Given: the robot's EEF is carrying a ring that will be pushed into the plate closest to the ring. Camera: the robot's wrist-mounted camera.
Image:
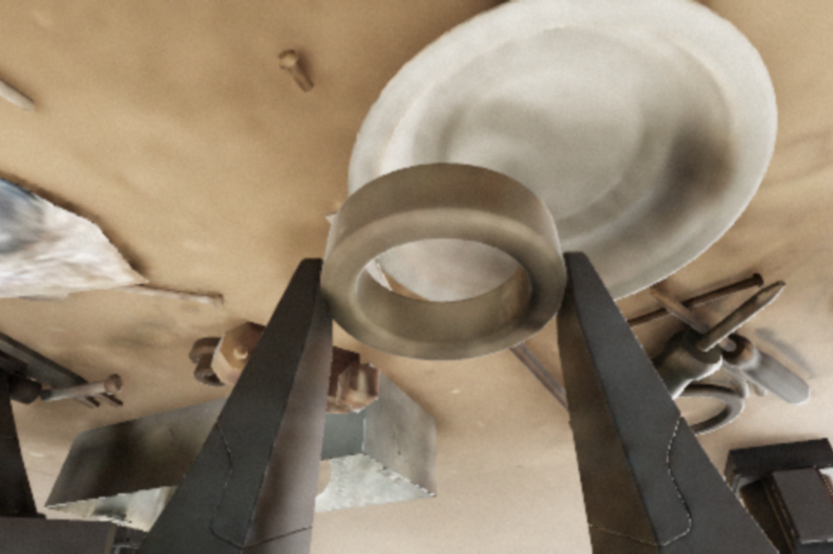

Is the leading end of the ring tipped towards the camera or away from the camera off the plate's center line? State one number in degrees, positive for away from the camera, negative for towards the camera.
+0.6
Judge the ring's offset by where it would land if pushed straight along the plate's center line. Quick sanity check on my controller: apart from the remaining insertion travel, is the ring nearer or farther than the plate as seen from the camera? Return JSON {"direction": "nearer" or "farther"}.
{"direction": "nearer"}
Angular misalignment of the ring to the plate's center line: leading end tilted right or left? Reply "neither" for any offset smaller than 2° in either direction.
neither
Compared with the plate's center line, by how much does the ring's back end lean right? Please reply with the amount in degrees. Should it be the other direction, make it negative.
-0.6
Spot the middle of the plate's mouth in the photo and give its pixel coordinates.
[549, 206]
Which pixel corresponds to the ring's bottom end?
[442, 251]
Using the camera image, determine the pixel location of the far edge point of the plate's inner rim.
[552, 310]
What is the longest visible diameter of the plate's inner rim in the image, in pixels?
410
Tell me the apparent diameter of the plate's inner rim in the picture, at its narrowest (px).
286
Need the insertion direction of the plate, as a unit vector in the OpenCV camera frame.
[-0.01, -0.78, 0.63]
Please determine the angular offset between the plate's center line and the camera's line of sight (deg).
45.0
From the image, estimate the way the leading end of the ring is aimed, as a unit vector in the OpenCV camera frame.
[0.00, -0.77, 0.63]
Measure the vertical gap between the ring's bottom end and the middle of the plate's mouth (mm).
22
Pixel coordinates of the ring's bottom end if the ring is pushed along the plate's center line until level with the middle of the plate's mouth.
[439, 184]
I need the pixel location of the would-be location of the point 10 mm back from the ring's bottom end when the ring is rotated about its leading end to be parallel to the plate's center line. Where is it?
[443, 287]
